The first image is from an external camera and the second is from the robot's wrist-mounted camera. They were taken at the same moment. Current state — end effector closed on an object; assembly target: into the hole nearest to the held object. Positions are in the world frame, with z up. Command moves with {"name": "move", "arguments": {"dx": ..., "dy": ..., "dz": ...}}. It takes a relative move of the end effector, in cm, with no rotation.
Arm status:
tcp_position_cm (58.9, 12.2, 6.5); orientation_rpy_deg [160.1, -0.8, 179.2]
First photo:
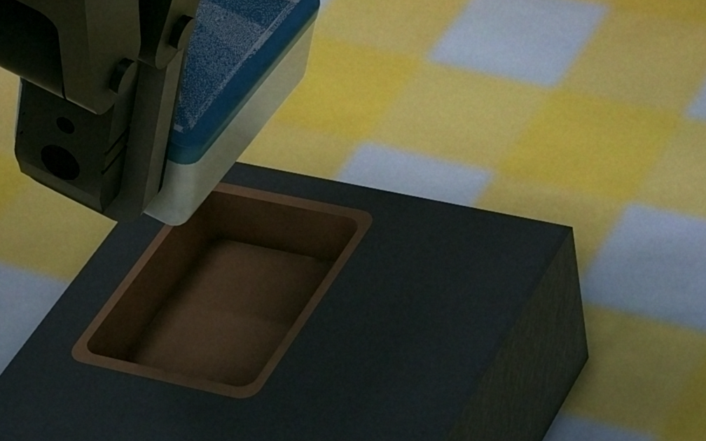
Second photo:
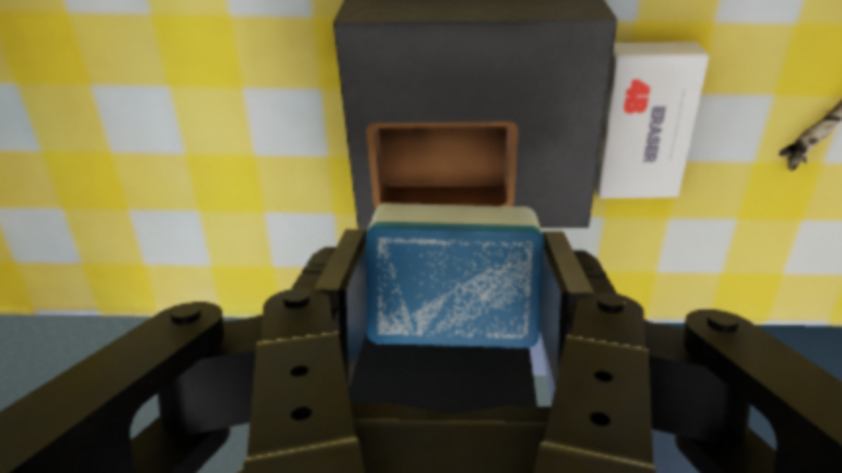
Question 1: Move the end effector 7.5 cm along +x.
{"name": "move", "arguments": {"dx": 7.5, "dy": 0.0, "dz": 0.0}}
